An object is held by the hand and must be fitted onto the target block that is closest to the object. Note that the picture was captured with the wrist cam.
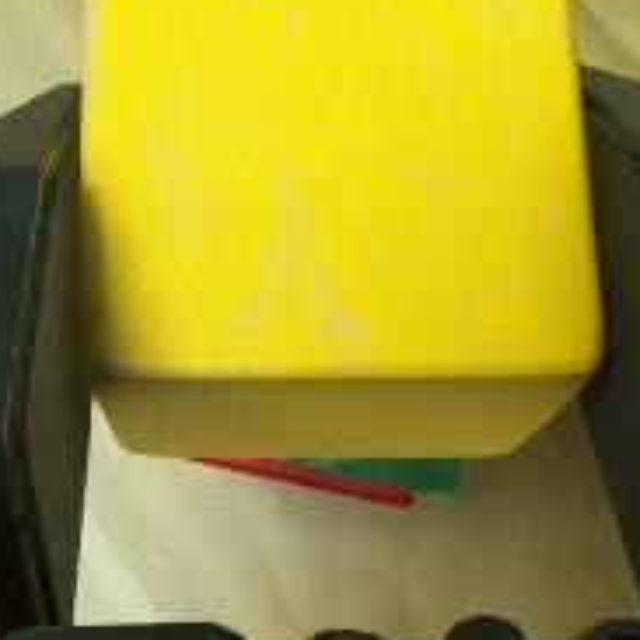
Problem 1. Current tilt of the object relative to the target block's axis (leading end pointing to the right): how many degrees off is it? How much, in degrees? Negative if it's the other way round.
-1

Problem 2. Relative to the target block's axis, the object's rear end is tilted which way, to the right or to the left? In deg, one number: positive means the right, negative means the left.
1

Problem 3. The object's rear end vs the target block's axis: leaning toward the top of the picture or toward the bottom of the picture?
Up

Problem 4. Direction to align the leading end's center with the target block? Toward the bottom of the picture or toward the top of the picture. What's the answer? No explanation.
Down

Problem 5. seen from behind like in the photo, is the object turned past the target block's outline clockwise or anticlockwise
anticlockwise

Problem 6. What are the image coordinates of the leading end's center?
(307, 273)

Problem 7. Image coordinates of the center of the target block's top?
(337, 316)

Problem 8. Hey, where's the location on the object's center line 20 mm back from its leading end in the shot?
(317, 211)

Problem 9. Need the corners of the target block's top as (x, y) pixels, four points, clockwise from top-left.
(221, 143), (516, 202), (460, 501), (156, 432)

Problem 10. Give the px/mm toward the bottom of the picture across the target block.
7.5

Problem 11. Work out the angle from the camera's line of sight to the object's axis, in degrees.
17

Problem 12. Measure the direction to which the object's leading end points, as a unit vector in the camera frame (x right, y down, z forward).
[0.07, 0.32, 0.95]

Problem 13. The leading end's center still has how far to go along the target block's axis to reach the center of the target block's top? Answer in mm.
Can't tell exactly when looking along the axis: about 24 to 42 mm. A look from the side would help.

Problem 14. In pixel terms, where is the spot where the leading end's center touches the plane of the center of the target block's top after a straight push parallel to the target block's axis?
(299, 309)

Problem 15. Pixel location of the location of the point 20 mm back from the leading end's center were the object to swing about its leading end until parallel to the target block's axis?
(313, 243)
